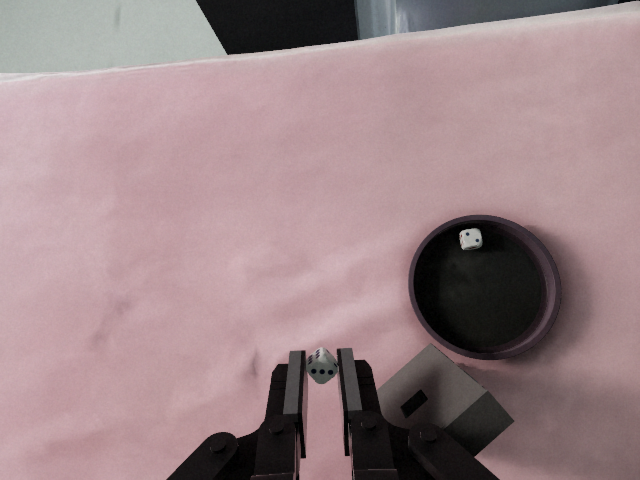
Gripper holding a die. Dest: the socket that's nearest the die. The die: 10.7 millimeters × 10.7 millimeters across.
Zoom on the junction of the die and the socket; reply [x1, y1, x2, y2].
[260, 260, 480, 480]
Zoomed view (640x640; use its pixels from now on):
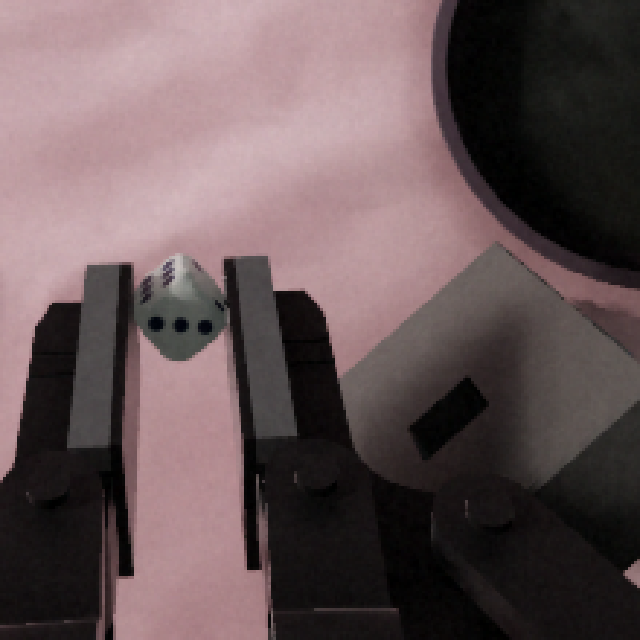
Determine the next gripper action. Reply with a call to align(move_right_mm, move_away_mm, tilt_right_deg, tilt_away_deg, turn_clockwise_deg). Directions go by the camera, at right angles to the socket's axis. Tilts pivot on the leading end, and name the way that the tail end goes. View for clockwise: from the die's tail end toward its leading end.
align(18.9, -5.3, 0, 10, -7)
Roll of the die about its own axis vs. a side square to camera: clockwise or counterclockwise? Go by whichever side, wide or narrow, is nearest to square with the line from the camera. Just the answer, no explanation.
Clockwise
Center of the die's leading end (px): [202, 332]
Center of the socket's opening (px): [446, 417]
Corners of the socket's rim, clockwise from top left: [406, 428], [467, 375], [489, 405], [424, 462]
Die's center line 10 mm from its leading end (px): [160, 284]
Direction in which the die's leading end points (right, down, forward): [0.63, 0.76, 0.15]
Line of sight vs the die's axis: 67 degrees
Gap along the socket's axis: 32 mm
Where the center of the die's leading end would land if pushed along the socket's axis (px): [344, 496]
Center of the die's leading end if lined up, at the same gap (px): [303, 251]
